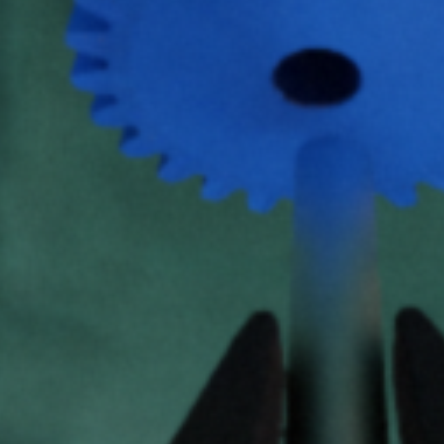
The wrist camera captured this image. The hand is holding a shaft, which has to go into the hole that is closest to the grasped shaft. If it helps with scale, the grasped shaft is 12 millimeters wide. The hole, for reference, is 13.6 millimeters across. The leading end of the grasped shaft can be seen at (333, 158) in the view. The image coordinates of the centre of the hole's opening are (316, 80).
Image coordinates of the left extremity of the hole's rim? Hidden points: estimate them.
(274, 80)
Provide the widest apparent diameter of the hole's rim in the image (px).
84
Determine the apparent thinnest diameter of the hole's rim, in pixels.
56
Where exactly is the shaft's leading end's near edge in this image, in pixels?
(333, 132)
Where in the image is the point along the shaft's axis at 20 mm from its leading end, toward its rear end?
(334, 270)
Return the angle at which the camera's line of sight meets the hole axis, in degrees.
48
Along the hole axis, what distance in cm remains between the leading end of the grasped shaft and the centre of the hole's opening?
1.1 cm
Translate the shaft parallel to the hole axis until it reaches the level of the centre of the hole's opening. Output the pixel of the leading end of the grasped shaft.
(332, 104)
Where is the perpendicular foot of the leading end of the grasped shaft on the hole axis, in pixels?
(316, 134)
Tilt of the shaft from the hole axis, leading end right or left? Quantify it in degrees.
1° right
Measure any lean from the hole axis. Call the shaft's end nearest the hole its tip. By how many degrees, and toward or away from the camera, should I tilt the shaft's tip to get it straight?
5 degrees, toward the camera.
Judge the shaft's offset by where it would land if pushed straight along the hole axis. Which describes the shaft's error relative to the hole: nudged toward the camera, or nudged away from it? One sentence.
It's nudged away from the camera.
